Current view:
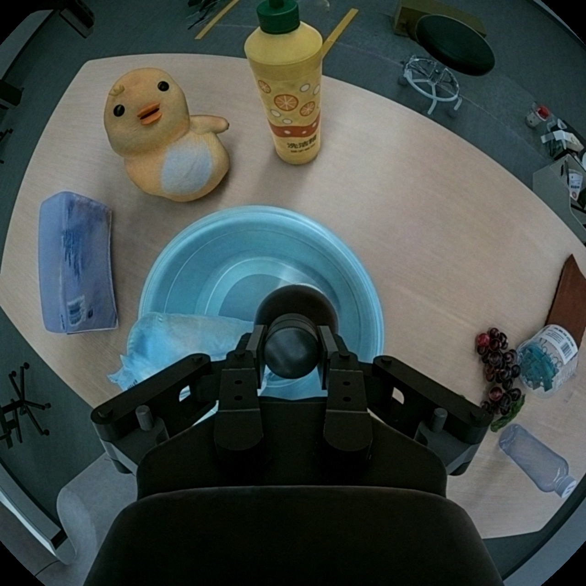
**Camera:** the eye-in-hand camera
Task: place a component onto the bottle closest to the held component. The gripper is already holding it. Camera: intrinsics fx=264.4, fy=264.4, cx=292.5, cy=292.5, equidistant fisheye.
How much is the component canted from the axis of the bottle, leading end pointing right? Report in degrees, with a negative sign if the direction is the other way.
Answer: -5
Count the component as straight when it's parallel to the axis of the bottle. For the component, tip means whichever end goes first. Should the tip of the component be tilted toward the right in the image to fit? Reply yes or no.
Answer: yes
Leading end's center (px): (291, 343)
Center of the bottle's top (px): (292, 339)
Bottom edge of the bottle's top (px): (292, 363)
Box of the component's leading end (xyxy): [265, 317, 318, 367]
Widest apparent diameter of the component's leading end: 53 px
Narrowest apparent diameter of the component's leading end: 50 px
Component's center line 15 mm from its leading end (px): (291, 352)
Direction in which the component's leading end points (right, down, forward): [0.00, -0.14, 0.99]
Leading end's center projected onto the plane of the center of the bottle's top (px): (293, 339)
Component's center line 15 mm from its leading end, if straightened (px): (289, 350)
